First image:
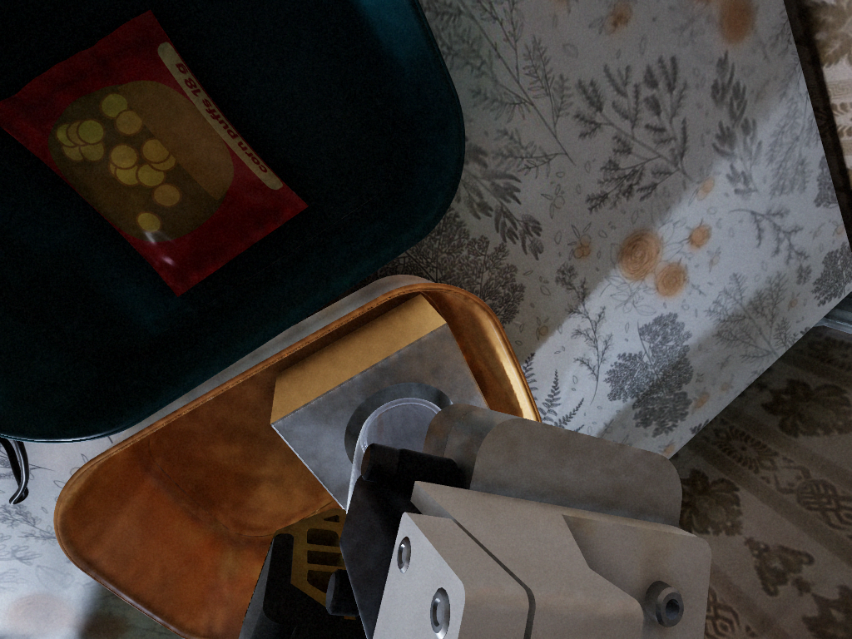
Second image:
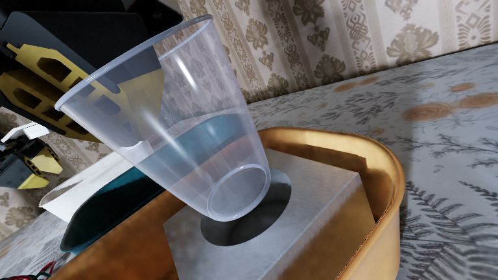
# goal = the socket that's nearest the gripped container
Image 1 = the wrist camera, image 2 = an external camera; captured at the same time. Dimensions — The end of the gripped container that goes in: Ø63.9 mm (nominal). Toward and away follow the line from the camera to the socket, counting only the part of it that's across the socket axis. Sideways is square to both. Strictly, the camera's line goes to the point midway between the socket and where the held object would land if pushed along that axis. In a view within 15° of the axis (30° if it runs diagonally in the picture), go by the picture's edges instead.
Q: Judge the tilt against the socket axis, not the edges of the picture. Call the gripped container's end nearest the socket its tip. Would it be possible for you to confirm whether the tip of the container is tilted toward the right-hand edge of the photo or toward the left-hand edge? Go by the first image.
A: It is tilted toward the right-hand edge.
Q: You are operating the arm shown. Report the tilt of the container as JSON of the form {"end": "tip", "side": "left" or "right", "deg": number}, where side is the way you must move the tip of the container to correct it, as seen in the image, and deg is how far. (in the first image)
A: {"end": "tip", "side": "left", "deg": 4}
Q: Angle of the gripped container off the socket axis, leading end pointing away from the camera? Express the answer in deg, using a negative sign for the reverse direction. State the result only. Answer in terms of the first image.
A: -3
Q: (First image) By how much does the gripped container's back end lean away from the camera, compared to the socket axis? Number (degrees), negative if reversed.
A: 3
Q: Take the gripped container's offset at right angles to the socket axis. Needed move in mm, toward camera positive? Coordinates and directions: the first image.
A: -4.5 mm
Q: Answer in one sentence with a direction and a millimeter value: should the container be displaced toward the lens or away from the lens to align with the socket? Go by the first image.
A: It should be displaced 4.5 mm away from the lens.
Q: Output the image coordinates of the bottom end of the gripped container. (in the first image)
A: [404, 433]
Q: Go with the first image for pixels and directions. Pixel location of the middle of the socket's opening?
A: [403, 433]
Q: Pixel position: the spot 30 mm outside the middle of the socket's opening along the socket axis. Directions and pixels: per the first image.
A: [416, 469]
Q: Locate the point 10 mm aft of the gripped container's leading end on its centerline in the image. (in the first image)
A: [407, 445]
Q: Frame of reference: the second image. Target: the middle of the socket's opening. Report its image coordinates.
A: [244, 200]
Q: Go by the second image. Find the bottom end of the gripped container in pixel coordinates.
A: [238, 190]
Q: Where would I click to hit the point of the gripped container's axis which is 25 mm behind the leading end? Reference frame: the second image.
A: [219, 164]
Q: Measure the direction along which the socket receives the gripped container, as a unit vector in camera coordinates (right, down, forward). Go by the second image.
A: [0.44, 0.82, 0.37]
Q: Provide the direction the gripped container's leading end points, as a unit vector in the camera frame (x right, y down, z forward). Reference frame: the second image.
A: [0.48, 0.77, 0.42]
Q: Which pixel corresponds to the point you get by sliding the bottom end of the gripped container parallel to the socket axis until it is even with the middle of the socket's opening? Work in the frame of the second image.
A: [242, 196]
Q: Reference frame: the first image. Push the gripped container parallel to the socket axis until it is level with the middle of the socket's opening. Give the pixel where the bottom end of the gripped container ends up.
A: [402, 427]
